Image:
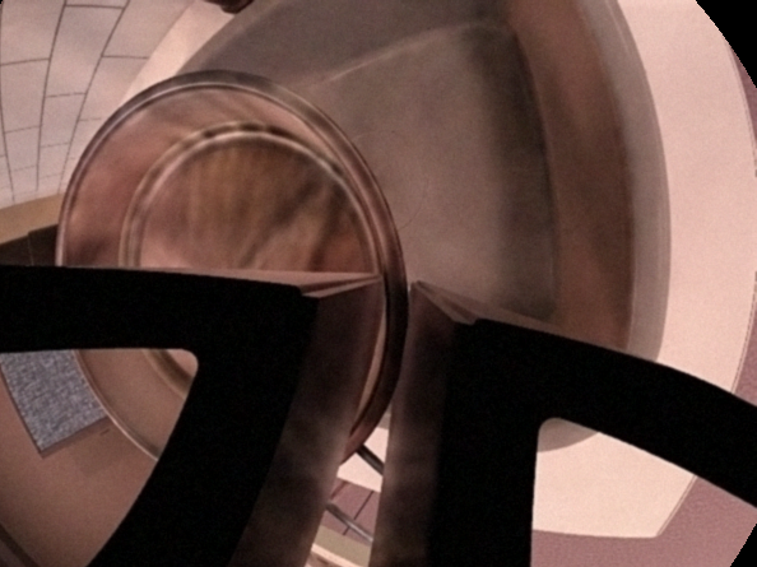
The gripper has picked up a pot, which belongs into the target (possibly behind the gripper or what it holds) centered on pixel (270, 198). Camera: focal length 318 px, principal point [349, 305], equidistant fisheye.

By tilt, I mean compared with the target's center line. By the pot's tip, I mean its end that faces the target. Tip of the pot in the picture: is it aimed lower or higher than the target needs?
lower
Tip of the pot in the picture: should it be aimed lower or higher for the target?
higher
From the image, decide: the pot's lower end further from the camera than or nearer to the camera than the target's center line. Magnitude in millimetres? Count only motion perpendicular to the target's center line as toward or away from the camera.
10.7 mm nearer
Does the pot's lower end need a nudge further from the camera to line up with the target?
yes
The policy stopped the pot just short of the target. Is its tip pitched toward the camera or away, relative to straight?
Its tip is pitched away from the camera.
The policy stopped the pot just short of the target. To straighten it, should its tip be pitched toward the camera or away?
Its tip should be pitched toward the camera.
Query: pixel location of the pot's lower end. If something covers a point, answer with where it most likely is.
[232, 282]
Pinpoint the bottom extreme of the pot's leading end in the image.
[264, 413]
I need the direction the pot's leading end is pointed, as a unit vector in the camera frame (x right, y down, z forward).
[0.19, -0.24, 0.95]
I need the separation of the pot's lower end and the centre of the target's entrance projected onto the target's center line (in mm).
30.4
